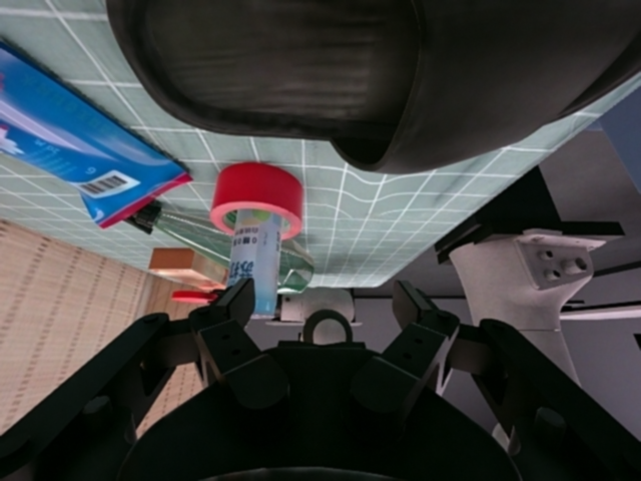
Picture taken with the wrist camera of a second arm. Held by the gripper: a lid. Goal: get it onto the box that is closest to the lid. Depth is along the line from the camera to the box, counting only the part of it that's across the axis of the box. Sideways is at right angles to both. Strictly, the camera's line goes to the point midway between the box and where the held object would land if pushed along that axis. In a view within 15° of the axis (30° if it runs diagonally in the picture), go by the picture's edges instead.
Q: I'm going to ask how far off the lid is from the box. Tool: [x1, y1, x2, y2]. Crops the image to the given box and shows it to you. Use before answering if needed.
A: [140, 220, 280, 360]
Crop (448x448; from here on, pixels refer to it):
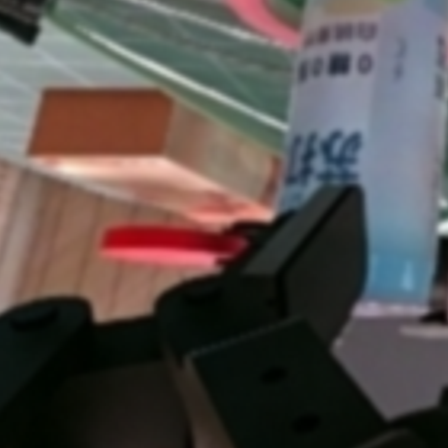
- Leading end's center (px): (178, 237)
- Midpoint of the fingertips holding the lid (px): (231, 248)
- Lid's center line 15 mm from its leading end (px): (173, 257)
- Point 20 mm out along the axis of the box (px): (177, 223)
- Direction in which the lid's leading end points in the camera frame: [0.01, -0.93, 0.37]
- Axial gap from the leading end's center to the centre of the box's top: 2.91 cm
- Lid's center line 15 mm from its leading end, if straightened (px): (174, 257)
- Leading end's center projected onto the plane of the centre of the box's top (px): (185, 198)
